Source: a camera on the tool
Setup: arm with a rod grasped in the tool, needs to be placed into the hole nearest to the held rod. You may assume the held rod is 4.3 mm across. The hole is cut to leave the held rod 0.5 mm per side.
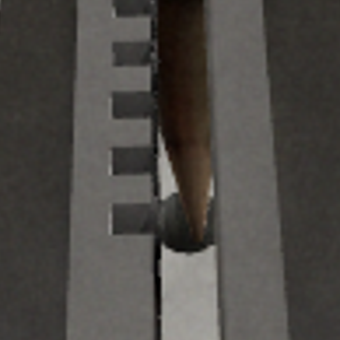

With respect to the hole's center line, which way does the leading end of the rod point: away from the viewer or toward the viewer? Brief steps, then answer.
If it were straight, the rod would be seen about 26° from end-on
It's seen about 31° from end-on
Its back end leans 31 - 26 = 5° away from the viewer, so its leading end points toward the viewer
Answer: Toward

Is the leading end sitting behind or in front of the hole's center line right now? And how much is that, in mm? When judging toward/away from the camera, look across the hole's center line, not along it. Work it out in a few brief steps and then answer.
Leading end at (198, 238), hole at (188, 221)
Gap along the axis ≈ 0.3 mm
Pushed straight in, it lands at (198, 240)
Its miss has a component of 19.6 px toward the viewer
Scale that way ≈ 12.05 px/mm
Offset = 19.6 / 12.05 = 1.6 mm
Answer: 1.6 mm in front
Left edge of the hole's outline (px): (152, 225)
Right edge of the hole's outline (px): (223, 217)
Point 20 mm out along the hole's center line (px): (172, 90)
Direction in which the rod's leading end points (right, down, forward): [0.10, 0.65, 0.75]
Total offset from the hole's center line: 1.7 mm
